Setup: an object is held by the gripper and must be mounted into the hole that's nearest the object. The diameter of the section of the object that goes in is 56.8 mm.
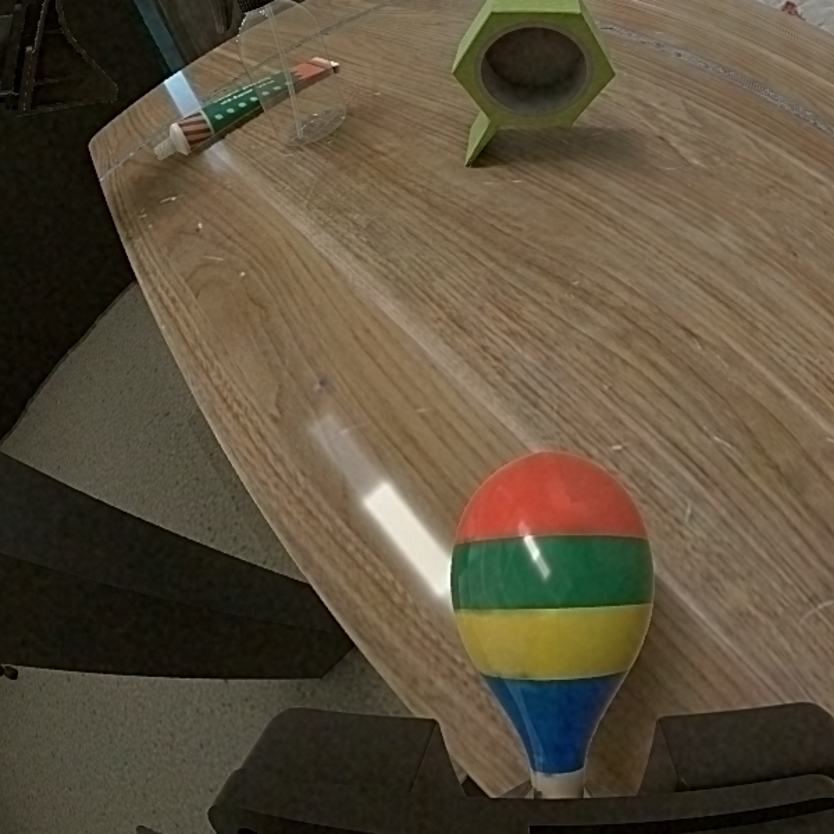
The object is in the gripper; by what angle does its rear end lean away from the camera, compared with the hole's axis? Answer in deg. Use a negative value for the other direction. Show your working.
If it were straight, the object would be seen about 67° from end-on
It's seen about 75° from end-on
Its rear end leans 75 - 67 = 8° farther from the camera, so its leading end points closer to the camera
Answer: 8
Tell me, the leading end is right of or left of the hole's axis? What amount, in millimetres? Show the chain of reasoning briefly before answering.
Leading end at (548, 453), hole at (533, 71)
Gap along the axis ≈ 228.0 mm
Pushed straight in, it lands at (540, 78)
Its miss has a component of 6.3 px right
Scale that way ≈ 1.84 px/mm
Offset = 6.3 / 1.84 = 3.4 mm
Answer: right, 3.4 mm
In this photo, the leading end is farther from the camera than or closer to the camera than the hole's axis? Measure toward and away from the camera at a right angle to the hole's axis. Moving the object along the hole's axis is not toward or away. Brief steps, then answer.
Leading end at (548, 453), hole at (533, 71)
Gap along the axis ≈ 228.0 mm
Pushed straight in, it lands at (540, 78)
Its miss has a component of 6.8 px farther from the camera
Scale that way ≈ 1.48 px/mm
Offset = 6.8 / 1.48 = 4.6 mm
Answer: farther
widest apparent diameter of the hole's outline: 106 px
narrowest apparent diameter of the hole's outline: 85 px
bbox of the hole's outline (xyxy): [480, 27, 586, 112]
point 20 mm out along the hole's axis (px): (533, 86)
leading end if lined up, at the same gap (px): (537, 447)
